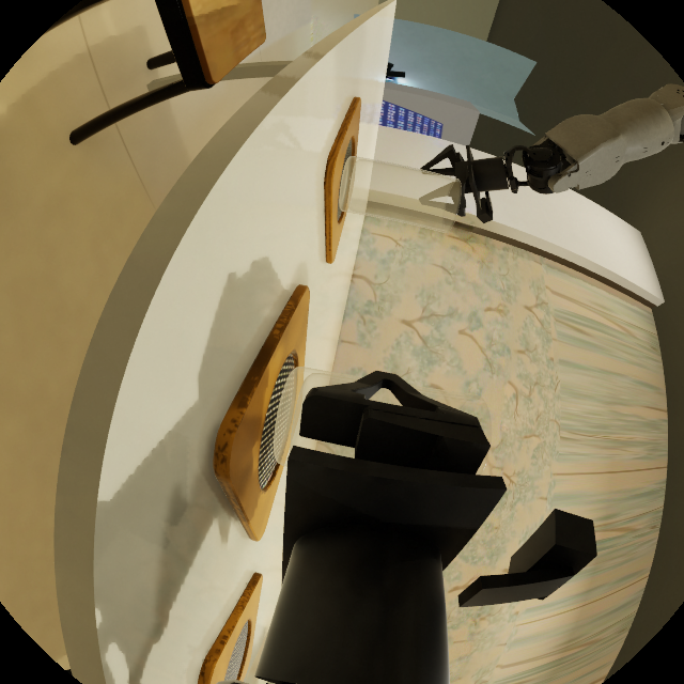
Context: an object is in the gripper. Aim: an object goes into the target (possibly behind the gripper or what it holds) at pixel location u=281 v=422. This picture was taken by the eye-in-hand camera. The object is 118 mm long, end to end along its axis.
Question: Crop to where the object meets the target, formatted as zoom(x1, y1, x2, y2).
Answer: zoom(90, 220, 440, 570)
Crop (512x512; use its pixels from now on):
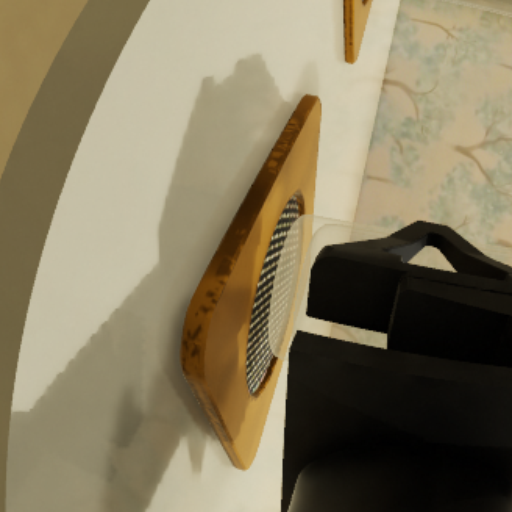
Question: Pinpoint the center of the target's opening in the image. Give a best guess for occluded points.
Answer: (279, 296)
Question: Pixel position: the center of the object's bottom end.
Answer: (286, 285)
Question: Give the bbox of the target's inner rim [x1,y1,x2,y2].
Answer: [247, 194, 304, 395]
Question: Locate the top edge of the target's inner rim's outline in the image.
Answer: (302, 197)
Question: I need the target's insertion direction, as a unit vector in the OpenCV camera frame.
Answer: [-0.98, -0.19, 0.03]
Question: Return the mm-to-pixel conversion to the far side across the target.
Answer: 0.4
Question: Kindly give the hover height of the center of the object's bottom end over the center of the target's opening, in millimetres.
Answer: 5.4
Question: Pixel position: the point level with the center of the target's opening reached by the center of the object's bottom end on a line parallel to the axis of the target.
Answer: (274, 282)
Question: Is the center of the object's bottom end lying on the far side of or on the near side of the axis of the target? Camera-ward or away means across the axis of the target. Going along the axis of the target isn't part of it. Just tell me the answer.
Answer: near side
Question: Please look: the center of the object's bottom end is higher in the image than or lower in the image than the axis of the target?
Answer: higher
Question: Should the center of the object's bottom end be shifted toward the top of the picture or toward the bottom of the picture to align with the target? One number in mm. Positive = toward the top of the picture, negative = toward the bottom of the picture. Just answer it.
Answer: -5.6
